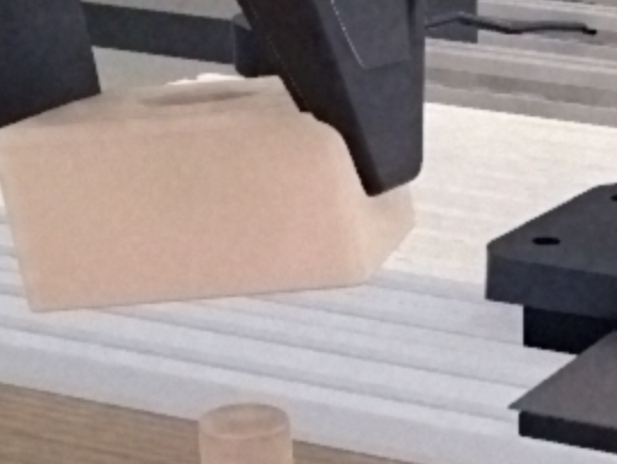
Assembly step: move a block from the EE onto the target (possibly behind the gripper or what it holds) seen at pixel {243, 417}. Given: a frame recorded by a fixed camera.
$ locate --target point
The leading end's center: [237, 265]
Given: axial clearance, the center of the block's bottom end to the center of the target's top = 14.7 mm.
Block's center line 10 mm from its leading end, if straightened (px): [229, 160]

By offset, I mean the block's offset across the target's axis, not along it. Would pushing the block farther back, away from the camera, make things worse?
Yes

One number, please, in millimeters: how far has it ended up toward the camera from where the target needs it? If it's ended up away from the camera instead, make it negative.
-2 mm

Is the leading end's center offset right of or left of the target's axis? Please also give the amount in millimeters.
Right, 1 mm

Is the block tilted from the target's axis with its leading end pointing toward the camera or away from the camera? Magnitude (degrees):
Toward, 6°

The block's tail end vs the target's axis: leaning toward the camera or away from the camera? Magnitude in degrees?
Away, 6°

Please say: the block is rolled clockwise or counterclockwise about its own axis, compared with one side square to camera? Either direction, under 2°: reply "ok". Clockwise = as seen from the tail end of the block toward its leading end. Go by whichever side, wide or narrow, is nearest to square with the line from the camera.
Clockwise
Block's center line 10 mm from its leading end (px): [217, 159]
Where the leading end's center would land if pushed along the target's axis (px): [249, 410]

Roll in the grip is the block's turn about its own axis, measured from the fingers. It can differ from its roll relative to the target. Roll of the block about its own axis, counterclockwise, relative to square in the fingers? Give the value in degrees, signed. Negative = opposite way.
10
